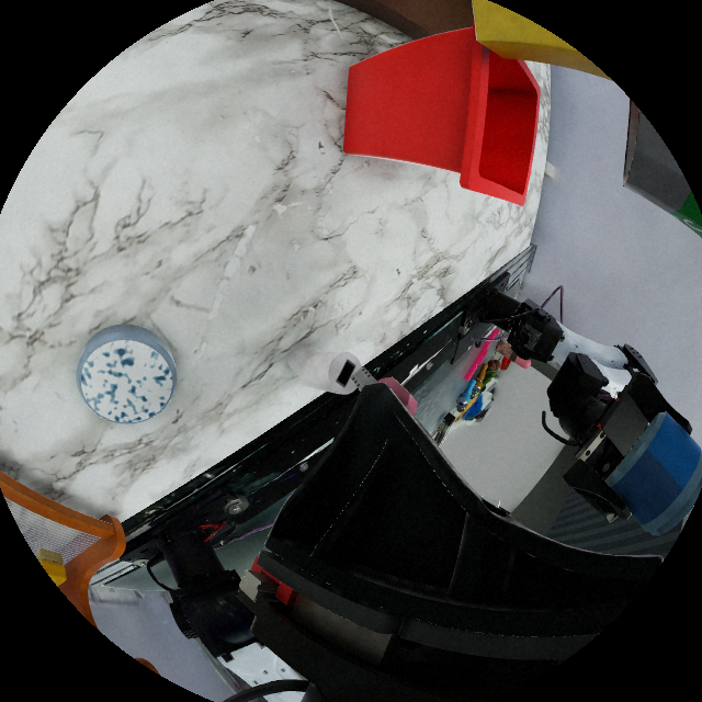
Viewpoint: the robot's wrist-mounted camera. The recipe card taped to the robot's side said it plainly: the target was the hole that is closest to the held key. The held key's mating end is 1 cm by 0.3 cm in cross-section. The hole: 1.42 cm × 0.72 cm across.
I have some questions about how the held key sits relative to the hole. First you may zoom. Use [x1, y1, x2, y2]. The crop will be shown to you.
[300, 310, 410, 420]
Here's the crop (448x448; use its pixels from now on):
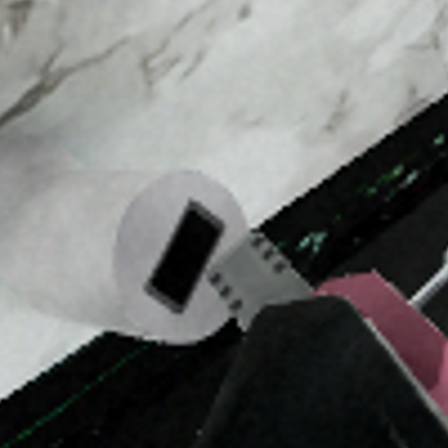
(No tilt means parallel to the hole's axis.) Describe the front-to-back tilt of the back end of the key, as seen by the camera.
Leaning toward the camera
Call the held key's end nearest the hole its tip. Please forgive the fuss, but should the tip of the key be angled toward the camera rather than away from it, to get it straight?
Yes
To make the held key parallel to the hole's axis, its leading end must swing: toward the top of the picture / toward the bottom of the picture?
down
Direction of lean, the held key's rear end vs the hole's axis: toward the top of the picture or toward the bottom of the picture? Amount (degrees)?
down, 23°
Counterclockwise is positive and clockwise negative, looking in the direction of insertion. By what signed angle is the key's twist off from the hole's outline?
-8°
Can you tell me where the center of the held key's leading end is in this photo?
[230, 251]
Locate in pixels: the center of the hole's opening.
[186, 257]
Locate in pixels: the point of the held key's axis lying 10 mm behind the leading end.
[255, 282]
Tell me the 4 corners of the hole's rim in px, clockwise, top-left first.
[190, 206], [220, 230], [181, 307], [149, 284]
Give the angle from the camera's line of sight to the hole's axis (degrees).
36°
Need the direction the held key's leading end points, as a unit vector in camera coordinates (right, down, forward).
[-0.33, -0.35, 0.88]
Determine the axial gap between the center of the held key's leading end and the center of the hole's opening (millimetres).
14.2 mm
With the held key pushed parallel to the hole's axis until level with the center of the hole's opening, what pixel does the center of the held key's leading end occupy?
[173, 246]
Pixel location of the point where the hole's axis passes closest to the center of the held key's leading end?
[243, 262]
